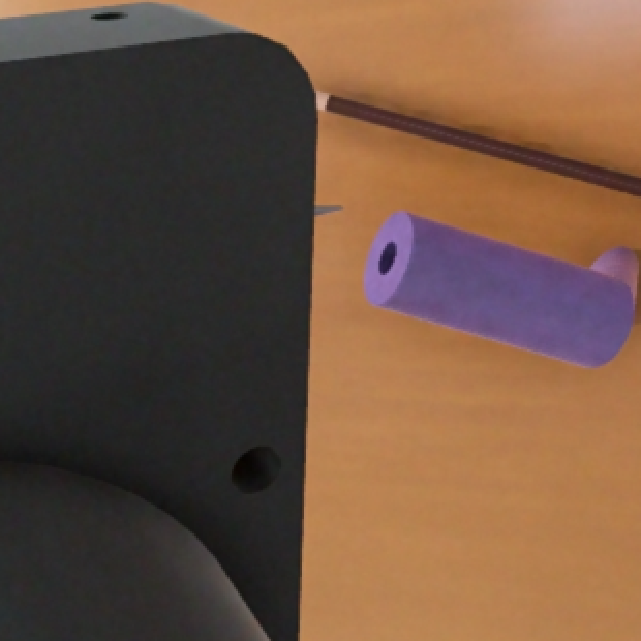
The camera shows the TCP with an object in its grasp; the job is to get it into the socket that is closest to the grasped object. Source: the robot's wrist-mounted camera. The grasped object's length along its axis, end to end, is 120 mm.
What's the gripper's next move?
Swing the object's tail end 22° toward the top of the picture and 5° away from the viewer, pivoting on its leading end. Shift the object 6.4 mm toward the bottom of the picture and 8.0 mm toward the viewer. Then slide it straight in.
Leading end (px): (344, 207)
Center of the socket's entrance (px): (387, 258)
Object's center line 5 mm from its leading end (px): (318, 210)
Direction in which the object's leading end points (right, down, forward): [0.98, -0.12, 0.19]
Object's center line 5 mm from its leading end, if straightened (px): (318, 199)
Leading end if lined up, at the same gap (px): (348, 246)
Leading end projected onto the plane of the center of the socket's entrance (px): (381, 218)
